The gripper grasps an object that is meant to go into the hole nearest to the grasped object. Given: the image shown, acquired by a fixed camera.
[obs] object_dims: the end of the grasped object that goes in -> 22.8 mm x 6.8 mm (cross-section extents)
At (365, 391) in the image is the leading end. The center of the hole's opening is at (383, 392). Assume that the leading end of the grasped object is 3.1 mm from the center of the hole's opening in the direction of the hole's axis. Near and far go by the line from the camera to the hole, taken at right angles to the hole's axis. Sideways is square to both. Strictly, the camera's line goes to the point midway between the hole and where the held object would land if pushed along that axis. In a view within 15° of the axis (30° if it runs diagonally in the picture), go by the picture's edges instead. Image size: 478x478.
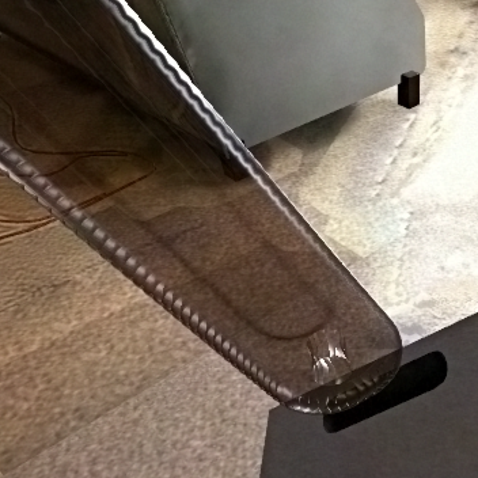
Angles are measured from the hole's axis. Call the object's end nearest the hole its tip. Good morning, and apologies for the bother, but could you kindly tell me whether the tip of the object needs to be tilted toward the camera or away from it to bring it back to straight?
Toward

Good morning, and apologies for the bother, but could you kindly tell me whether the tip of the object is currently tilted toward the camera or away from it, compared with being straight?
Away

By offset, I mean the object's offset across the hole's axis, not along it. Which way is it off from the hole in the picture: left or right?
Left

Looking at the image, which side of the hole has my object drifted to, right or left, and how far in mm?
Left, 2.2 mm

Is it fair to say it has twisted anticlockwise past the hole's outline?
Yes

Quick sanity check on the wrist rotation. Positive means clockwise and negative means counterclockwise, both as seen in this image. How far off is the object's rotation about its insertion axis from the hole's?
-7°

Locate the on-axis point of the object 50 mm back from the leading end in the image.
(114, 140)

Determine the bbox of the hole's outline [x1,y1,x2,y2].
[322, 346, 450, 438]

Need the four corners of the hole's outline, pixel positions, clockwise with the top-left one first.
(323, 401), (443, 346), (450, 381), (322, 438)

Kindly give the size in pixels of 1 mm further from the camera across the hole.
3.5

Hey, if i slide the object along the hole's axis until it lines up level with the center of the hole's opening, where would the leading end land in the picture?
(374, 401)
